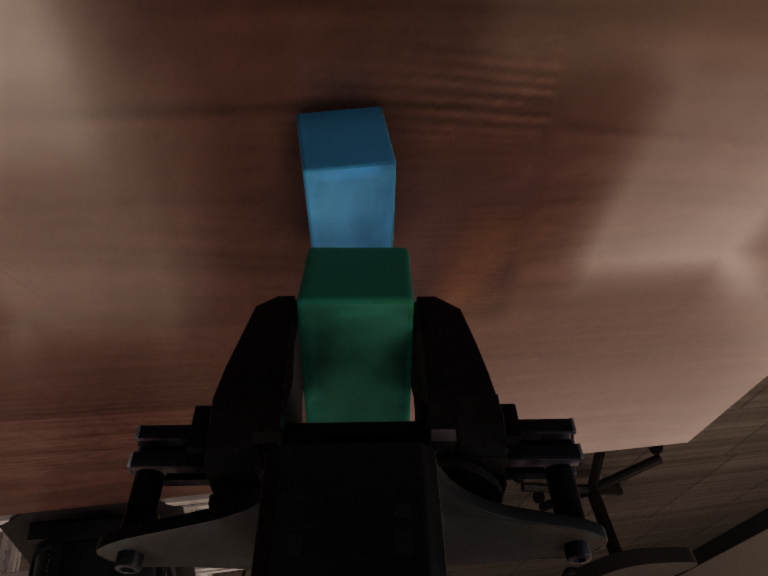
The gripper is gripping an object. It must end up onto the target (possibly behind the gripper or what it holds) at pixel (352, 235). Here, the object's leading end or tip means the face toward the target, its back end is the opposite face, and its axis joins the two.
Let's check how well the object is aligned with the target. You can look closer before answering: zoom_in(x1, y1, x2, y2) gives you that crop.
zoom_in(150, 50, 580, 480)
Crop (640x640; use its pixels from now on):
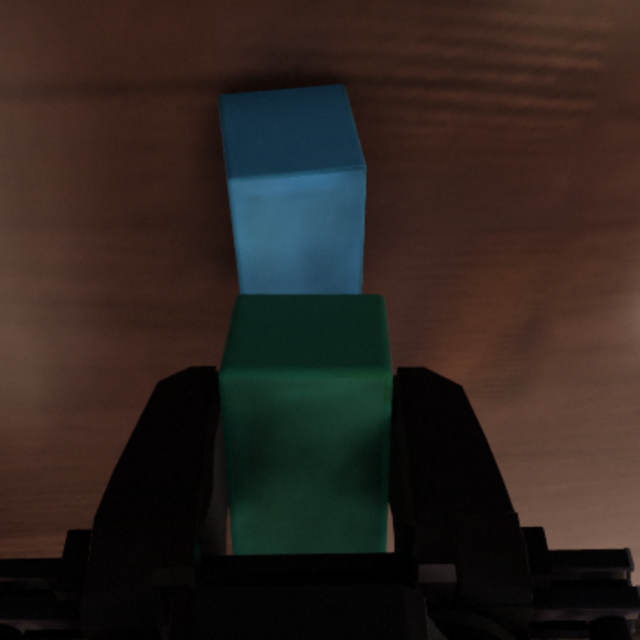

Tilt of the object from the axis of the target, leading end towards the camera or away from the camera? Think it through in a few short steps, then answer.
If it were straight, the object would be seen about 56° from end-on
It's seen about 35° from end-on
Its back end leans 56 - 35 = 21° towards the camera, so its leading end points away from the camera
So: Away

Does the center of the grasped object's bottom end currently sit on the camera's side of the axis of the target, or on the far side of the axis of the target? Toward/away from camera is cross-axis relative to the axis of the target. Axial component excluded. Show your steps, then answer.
Leading end at (312, 421), target at (301, 275)
Gap along the axis ≈ 34.8 mm
Pushed straight on, it lands at (291, 298)
Its miss has a component of 20.1 px away from the camera
Scale that way ≈ 2.94 px/mm
Offset = 20.1 / 2.94 = 6.8 mm
So: Far side

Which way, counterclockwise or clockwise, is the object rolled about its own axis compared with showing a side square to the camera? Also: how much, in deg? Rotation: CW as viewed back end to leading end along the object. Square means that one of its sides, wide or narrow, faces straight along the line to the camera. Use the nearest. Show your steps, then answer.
Across its leading end, its midline runs from (242, 421) to (381, 421)
Square to the camera, that would run from (242, 418) to (381, 424)
So it's rolled about 3° counterclockwise
So: Counterclockwise, 3 deg

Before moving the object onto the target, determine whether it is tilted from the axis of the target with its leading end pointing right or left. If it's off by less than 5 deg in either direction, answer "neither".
Right

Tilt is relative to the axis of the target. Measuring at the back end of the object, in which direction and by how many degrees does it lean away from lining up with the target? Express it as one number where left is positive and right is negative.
+7°
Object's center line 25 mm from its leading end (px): (309, 499)
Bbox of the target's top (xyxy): [225, 165, 369, 365]
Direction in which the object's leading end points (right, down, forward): [-0.01, -0.51, 0.86]
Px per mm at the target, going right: 4.4
